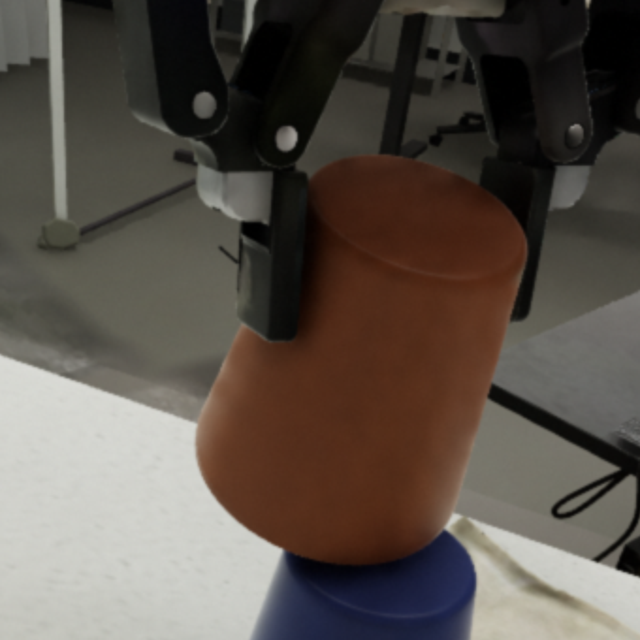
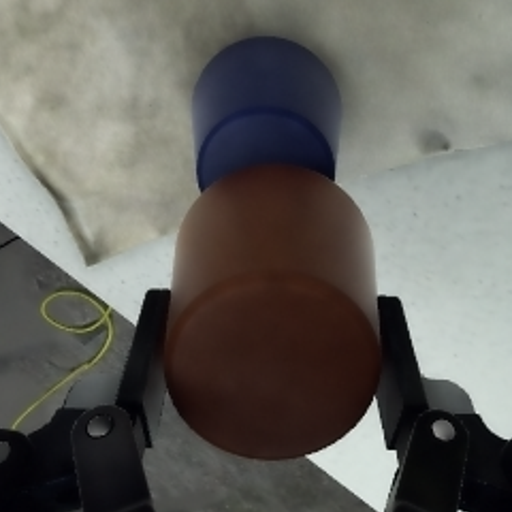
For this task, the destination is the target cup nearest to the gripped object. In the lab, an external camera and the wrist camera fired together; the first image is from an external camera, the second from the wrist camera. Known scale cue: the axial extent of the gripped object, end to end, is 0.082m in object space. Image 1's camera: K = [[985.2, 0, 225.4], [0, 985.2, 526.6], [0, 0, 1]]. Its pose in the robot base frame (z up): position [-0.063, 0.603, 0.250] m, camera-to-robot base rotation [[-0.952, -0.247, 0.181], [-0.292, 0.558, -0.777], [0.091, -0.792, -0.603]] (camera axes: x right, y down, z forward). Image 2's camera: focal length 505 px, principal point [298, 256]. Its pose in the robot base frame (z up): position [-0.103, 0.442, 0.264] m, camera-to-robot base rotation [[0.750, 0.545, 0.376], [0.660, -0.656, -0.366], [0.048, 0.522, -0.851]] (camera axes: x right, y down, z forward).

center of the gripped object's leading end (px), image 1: [326, 461]
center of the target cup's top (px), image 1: [381, 555]
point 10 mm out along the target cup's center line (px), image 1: [388, 526]
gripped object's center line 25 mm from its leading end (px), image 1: [350, 397]
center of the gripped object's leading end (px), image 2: [275, 261]
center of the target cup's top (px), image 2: [266, 177]
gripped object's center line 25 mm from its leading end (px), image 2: [275, 286]
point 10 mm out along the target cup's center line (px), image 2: [266, 187]
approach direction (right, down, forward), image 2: [-0.05, -0.52, 0.85]
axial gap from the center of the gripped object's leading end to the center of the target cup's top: 11.7 mm
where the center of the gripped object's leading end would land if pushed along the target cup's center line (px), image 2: [275, 246]
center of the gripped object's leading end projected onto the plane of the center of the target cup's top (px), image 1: [320, 494]

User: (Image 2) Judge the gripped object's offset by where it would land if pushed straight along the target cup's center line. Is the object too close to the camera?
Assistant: No.

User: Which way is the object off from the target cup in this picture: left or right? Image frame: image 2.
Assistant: right

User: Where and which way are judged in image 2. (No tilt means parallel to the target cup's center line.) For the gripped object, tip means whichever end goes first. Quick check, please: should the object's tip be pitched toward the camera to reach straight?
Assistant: Yes

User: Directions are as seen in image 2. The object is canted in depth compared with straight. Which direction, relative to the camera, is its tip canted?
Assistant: Away from the camera
